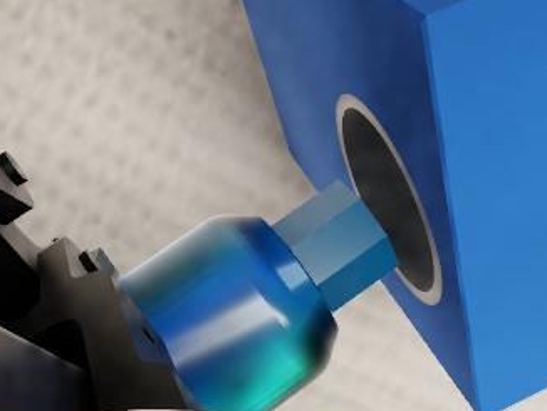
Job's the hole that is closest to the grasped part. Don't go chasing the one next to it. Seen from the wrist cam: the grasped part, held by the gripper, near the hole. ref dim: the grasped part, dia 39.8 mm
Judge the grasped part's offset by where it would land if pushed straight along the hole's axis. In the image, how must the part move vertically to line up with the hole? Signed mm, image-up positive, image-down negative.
+3.0 mm
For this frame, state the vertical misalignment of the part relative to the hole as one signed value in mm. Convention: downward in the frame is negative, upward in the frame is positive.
-3.0 mm
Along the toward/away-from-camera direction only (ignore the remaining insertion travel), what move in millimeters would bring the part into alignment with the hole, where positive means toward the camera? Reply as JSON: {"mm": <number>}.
{"mm": -3.6}
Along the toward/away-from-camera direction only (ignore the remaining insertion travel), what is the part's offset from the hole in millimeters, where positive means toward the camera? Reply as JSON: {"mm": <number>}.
{"mm": 3.6}
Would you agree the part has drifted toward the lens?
Yes
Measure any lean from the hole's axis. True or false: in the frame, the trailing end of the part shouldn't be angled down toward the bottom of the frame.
True
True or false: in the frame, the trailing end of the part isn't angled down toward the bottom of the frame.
False
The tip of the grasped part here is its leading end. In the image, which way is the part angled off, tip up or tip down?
Tip up
